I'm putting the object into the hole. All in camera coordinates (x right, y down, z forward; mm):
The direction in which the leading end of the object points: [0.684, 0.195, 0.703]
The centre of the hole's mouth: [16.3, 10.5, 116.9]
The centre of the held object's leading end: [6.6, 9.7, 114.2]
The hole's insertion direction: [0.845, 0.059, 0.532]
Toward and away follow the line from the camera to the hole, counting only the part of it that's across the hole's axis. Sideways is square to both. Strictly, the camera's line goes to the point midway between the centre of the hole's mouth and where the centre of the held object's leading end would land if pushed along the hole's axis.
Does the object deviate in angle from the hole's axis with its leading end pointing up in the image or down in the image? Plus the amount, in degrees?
down, 7 degrees

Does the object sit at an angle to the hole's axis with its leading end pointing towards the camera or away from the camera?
away

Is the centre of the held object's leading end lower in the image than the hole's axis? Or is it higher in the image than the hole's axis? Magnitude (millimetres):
higher, 0.5 mm

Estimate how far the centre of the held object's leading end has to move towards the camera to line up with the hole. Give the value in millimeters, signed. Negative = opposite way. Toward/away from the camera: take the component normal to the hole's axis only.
2.7
